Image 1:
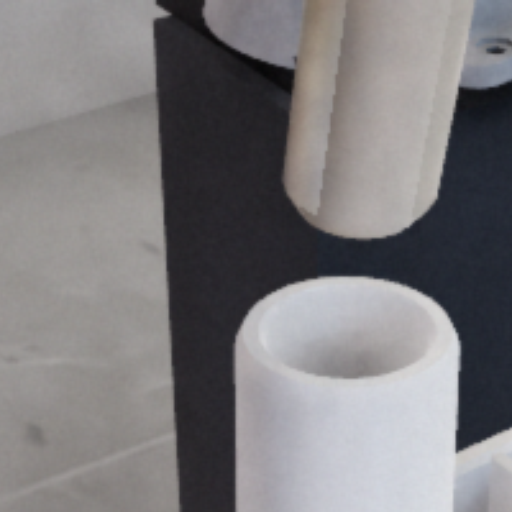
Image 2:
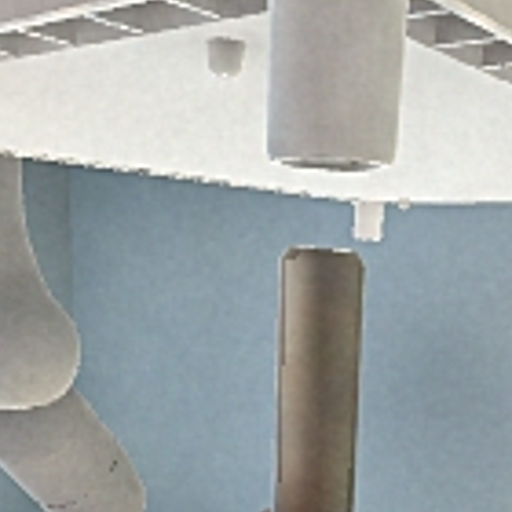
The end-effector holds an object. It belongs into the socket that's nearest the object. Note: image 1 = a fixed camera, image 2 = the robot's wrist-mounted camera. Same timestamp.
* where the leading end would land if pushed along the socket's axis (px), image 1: (350, 333)
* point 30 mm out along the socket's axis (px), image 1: (353, 3)
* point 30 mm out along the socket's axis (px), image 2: (322, 356)
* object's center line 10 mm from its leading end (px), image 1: (368, 100)
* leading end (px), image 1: (352, 208)
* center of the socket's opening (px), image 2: (330, 165)
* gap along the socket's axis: 12 mm
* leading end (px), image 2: (322, 246)
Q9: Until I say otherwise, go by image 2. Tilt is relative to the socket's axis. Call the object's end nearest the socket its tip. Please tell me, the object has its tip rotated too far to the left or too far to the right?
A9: Too far to the right.
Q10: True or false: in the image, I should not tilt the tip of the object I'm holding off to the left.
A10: False
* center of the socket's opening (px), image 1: (347, 329)
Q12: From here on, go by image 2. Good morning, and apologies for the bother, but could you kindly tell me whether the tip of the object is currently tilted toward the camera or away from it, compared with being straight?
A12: Toward
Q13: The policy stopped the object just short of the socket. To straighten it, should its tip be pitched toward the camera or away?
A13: Its tip should be pitched away from the camera.
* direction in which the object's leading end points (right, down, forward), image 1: [-0.09, 0.76, 0.65]
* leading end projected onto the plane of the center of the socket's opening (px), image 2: (326, 165)
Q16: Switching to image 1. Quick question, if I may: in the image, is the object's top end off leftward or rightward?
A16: It is off 6° rightward.
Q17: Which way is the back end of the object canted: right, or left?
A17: It's canted right.
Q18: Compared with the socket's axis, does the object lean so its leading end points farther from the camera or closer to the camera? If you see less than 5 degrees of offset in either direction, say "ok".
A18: ok
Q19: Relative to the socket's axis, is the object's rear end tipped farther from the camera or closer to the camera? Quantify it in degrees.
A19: 1 degree closer
